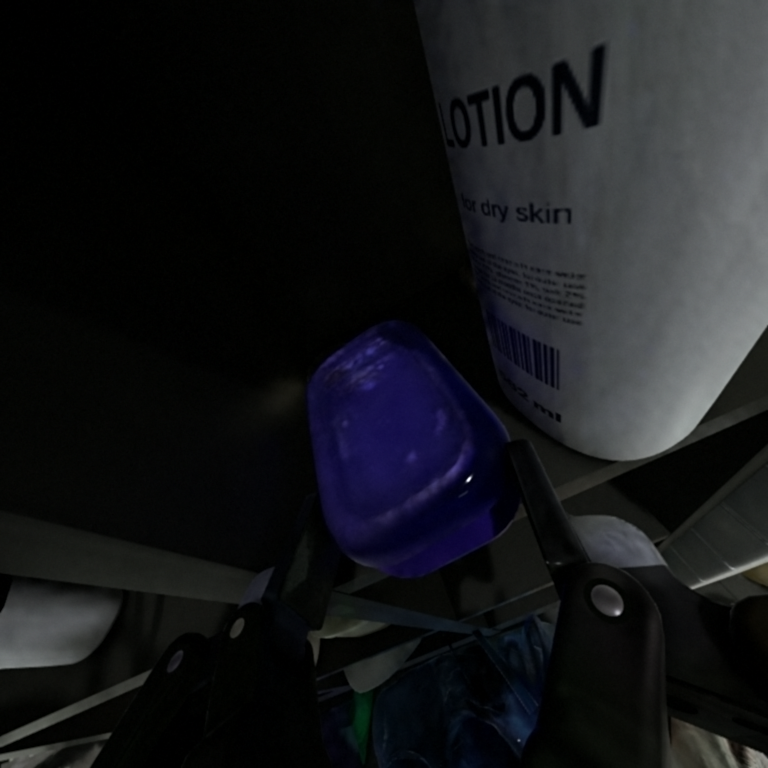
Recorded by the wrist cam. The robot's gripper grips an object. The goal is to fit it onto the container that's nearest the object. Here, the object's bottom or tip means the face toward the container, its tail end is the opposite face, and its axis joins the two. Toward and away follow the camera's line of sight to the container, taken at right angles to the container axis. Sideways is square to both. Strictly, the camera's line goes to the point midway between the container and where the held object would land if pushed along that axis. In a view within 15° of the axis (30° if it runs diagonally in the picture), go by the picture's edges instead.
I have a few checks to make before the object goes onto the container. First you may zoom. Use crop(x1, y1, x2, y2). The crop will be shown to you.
crop(230, 180, 660, 610)
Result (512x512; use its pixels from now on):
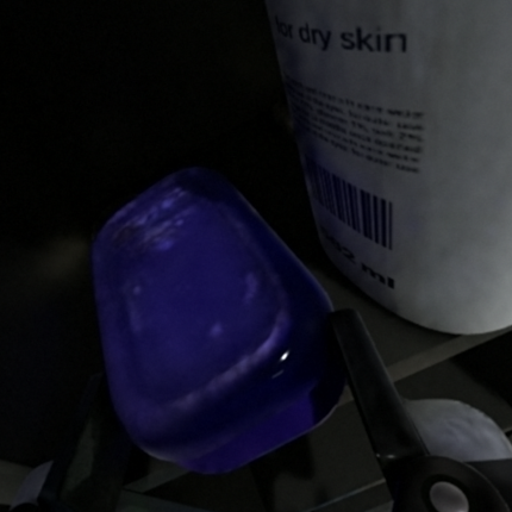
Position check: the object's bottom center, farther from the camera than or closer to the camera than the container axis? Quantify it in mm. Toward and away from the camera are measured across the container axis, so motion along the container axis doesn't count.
0 mm
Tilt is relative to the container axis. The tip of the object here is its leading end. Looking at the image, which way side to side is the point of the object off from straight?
Right
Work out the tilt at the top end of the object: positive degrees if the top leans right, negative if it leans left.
-5°
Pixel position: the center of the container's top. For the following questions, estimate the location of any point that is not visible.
[208, 309]
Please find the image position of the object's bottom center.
[184, 279]
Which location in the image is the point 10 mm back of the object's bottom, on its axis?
[170, 265]
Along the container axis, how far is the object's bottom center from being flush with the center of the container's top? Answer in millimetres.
24 mm
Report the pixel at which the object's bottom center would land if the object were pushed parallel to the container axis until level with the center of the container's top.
[207, 310]
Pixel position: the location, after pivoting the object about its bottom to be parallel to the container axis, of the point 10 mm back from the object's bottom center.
[172, 263]
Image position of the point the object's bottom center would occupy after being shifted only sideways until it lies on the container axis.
[185, 278]
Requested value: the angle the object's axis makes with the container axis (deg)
5°
